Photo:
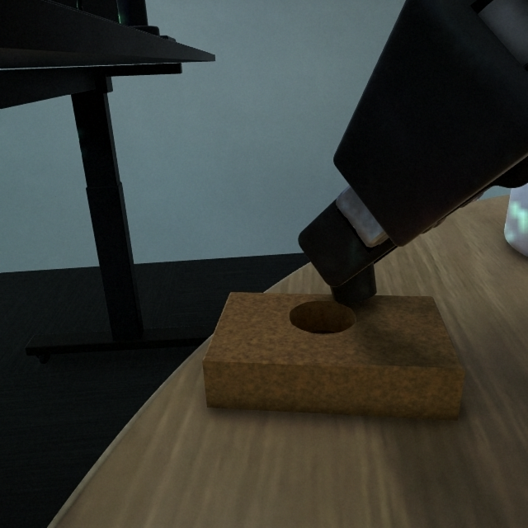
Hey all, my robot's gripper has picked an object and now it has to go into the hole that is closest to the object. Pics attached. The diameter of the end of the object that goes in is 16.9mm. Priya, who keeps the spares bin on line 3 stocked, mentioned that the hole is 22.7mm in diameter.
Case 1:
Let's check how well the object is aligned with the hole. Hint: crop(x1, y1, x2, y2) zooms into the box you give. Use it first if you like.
crop(260, 190, 470, 400)
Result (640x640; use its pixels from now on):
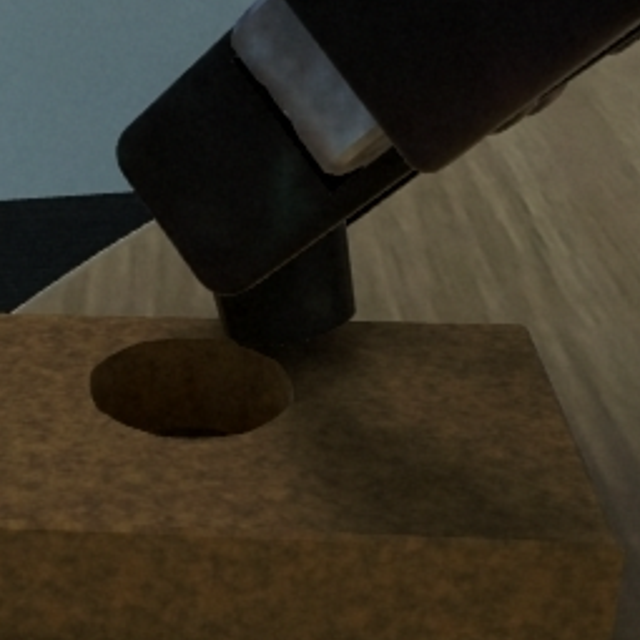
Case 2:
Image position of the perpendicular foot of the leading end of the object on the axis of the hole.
(190, 360)
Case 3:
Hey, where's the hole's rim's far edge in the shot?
(194, 337)
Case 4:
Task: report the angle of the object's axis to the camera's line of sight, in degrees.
70
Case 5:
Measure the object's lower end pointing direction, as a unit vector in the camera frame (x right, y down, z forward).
[0.23, 0.94, 0.24]
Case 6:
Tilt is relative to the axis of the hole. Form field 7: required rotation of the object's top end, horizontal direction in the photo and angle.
Right, 13°
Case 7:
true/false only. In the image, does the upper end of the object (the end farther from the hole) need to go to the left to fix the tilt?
false
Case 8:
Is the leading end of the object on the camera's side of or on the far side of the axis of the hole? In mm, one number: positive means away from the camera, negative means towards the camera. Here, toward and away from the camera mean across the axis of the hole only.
11
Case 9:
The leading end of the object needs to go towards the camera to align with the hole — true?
yes
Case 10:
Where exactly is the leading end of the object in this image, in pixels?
(289, 320)
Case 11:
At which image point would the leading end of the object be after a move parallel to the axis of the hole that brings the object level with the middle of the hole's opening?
(288, 344)
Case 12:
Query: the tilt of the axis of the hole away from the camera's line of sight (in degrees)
60
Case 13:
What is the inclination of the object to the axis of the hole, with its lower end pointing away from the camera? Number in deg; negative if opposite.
-7
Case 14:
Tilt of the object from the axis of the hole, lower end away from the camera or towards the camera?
towards
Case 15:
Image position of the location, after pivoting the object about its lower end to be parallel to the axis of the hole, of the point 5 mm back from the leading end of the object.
(291, 282)
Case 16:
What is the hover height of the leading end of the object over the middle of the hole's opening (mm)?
3
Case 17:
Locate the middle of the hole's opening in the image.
(190, 385)
